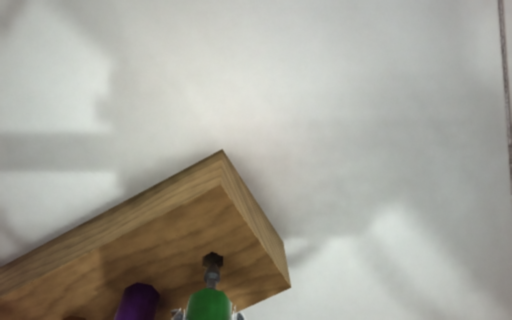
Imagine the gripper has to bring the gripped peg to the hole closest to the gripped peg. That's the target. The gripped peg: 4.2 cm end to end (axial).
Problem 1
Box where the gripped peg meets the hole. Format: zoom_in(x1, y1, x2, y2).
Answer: zoom_in(170, 200, 290, 320)
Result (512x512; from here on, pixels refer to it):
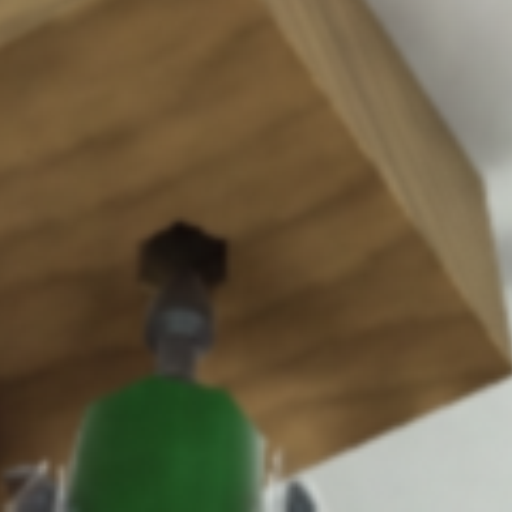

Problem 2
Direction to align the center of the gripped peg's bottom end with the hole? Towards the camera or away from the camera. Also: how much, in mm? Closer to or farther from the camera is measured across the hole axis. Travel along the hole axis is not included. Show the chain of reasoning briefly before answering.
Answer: Leading end at (185, 275), hole at (182, 263)
Gap along the axis ≈ 4.1 mm
Pushed straight in, it lands at (187, 237)
Its miss has a component of 25.5 px towards the camera
Scale that way ≈ 11.27 px/mm
Offset = 25.5 / 11.27 = 2.3 mm
So: Away, 2.3 mm

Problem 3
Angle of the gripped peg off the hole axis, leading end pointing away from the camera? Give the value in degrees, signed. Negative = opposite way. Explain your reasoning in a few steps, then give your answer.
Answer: Leading end at (185, 275)
10 mm back along its center line: (175, 377)
If it were straight, that would be at (178, 378)
The difference has a component of 0.6 px towards the camera
At about 12.08 px/mm, that's 0.6 / 12.08 = 0.0 mm
Its tail end leans asin(0.0 / 10) = 0° that way
So: 0

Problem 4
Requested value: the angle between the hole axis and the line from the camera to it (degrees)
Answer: 39°

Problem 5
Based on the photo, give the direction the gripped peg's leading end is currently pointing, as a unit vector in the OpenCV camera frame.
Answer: [-0.03, -0.43, 0.90]

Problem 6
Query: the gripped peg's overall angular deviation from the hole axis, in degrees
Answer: 1°
